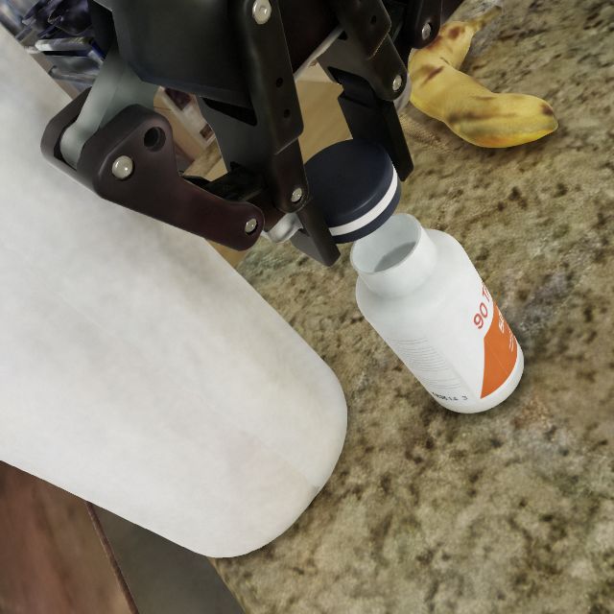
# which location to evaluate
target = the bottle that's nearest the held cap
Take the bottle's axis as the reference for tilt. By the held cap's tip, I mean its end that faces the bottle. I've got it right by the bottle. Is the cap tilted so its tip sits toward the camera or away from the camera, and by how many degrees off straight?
Tip away from the camera, 7°
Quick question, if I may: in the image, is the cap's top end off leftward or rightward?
It is off 5° rightward.
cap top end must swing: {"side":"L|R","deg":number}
{"side":"L","deg":5}
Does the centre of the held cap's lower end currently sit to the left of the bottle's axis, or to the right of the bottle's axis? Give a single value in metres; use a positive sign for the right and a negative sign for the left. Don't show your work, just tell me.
-0.001
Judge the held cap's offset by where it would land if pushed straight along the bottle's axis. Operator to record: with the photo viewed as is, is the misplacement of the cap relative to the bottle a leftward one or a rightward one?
Leftward
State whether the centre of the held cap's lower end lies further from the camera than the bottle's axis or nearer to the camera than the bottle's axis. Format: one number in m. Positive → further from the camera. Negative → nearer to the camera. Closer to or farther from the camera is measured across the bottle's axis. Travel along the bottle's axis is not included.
0.003
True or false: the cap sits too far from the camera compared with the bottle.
True
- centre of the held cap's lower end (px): (351, 203)
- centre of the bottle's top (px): (384, 243)
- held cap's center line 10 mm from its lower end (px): (341, 185)
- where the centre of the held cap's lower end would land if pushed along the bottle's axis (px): (379, 241)
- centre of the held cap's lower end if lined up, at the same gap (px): (357, 204)
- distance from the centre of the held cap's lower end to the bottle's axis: 0.003 m
